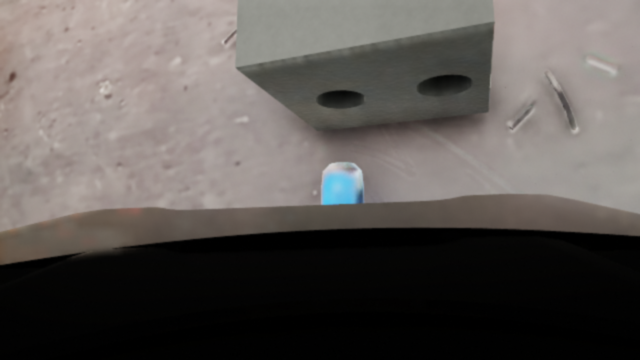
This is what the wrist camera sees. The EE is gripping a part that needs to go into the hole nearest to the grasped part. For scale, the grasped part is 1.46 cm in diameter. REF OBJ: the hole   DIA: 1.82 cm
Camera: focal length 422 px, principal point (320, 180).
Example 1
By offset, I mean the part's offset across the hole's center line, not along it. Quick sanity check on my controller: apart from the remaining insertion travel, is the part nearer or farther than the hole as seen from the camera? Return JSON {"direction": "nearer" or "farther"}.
{"direction": "nearer"}
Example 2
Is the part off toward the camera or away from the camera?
toward the camera
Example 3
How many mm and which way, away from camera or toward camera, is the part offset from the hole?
2.1 mm toward the camera.
